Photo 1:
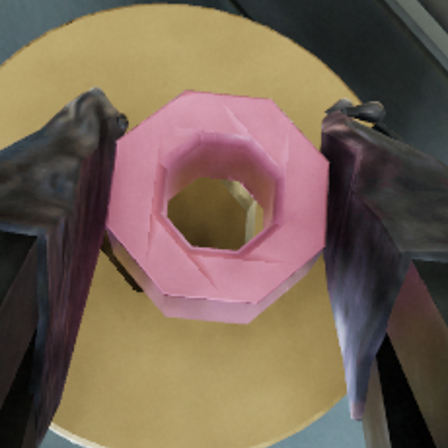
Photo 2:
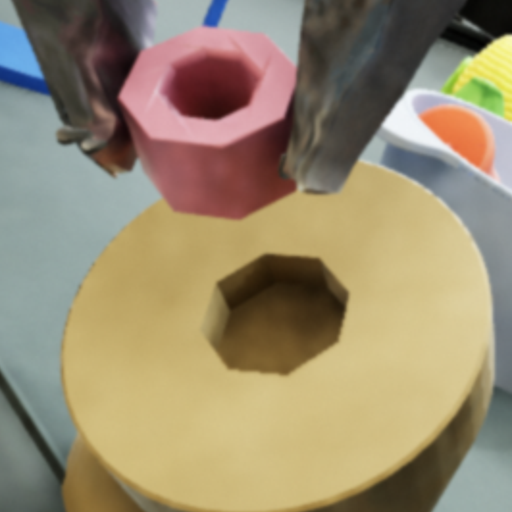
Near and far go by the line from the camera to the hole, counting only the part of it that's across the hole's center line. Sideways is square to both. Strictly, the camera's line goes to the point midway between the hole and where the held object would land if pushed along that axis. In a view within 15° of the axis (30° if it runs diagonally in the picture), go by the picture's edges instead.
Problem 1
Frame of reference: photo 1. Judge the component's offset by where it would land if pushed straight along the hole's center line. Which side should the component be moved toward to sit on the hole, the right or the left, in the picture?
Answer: left
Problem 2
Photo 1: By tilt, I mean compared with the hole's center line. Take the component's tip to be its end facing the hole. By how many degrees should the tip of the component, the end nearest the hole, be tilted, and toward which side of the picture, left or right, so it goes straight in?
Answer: 5.3° to the left
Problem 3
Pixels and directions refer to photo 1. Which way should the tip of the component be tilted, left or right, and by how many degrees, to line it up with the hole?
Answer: Left, 5.3 degrees
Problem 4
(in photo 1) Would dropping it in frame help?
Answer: No
